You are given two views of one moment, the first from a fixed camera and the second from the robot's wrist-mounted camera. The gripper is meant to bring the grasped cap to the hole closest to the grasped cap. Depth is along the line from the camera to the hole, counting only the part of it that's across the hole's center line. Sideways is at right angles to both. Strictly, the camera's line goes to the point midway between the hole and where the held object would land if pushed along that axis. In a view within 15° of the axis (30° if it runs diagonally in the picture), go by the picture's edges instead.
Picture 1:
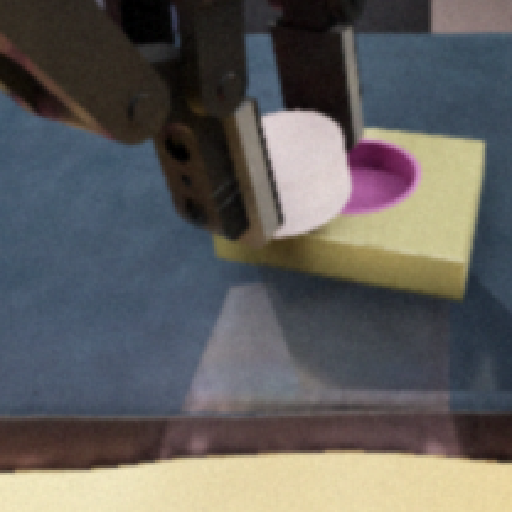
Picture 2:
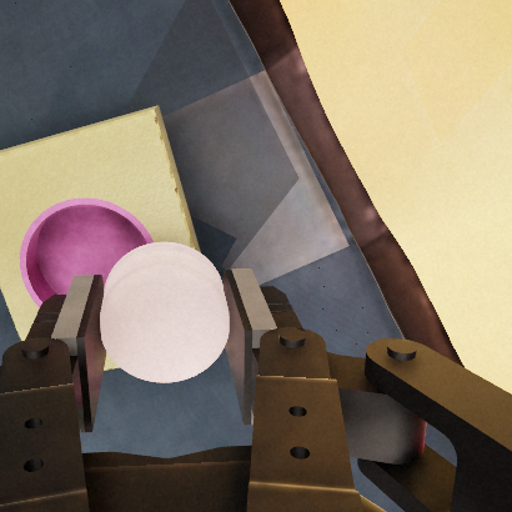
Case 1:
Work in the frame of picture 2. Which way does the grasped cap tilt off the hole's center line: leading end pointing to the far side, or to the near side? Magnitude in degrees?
0°
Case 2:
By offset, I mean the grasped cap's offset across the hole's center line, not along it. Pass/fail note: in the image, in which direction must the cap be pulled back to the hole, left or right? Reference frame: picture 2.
Left
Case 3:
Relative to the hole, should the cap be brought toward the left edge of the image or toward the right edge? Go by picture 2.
It should be brought toward the left edge.
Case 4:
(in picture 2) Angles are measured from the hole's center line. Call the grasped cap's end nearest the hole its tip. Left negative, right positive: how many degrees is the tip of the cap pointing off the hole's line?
-6°
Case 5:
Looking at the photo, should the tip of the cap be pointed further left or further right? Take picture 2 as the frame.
It should be pointed further right.
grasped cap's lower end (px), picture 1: (292, 193)
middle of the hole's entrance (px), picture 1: (356, 172)
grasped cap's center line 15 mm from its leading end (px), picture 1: (282, 148)
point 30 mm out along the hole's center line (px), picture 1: (352, 79)
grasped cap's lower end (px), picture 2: (164, 298)
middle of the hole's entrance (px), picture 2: (89, 266)
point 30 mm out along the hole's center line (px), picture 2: (62, 312)
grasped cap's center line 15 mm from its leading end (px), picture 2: (164, 324)
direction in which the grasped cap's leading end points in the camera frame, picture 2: [-0.04, -0.34, 0.94]
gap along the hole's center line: 3.1 mm
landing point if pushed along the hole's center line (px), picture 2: (165, 294)
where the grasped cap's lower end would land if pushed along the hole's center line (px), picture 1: (292, 203)
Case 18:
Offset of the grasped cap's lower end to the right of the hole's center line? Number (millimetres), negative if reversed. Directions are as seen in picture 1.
-18.2
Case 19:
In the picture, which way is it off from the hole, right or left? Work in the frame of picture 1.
left
